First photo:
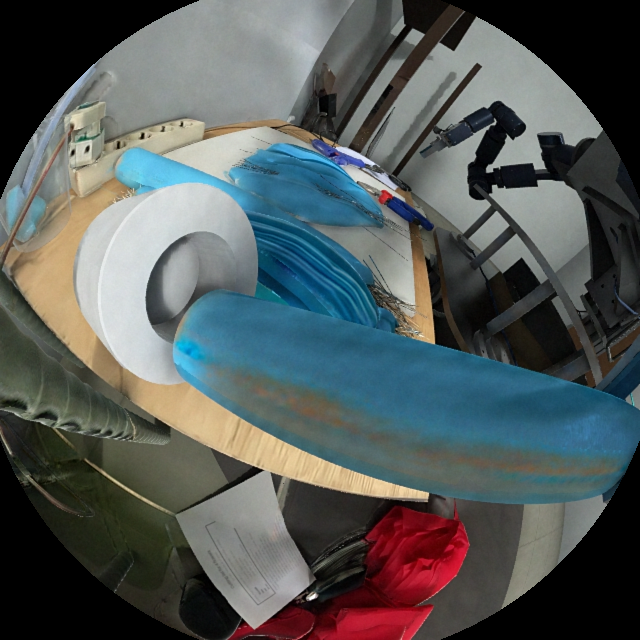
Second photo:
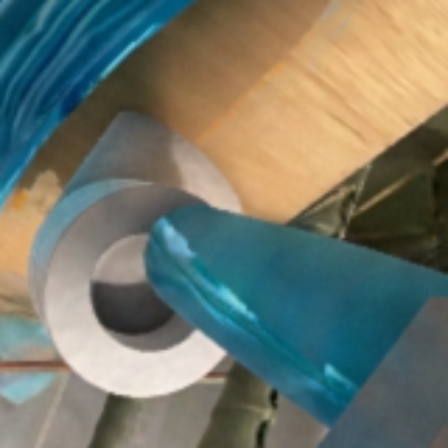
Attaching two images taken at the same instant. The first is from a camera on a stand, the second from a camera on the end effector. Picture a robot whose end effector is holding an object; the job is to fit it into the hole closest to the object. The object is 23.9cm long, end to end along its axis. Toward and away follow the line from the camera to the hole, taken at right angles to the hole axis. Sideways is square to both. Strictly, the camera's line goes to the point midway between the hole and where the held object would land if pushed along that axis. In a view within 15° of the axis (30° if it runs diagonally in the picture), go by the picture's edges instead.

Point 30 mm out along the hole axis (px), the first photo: [266, 310]
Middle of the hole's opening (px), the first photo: [197, 288]

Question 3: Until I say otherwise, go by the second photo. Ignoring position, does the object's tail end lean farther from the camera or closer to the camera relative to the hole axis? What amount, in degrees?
Closer, 1°
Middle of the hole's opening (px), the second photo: [150, 293]
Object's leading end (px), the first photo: [211, 337]
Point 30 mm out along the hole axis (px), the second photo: [176, 312]
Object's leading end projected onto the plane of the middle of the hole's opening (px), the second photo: [194, 258]
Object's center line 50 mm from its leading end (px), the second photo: [253, 288]
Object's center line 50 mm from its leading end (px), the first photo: [339, 386]

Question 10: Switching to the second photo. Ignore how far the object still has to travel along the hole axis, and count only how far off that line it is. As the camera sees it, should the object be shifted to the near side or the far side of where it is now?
the near side

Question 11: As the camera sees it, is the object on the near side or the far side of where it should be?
the far side
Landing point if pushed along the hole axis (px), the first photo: [206, 334]
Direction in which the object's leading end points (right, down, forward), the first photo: [-0.91, -0.25, 0.33]

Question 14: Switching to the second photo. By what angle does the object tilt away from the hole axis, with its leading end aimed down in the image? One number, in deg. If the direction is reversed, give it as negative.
-1

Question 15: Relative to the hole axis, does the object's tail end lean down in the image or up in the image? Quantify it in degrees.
Down, 1°
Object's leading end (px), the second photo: [197, 259]

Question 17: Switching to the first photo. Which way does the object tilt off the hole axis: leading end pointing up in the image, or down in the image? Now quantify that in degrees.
Down, 1°
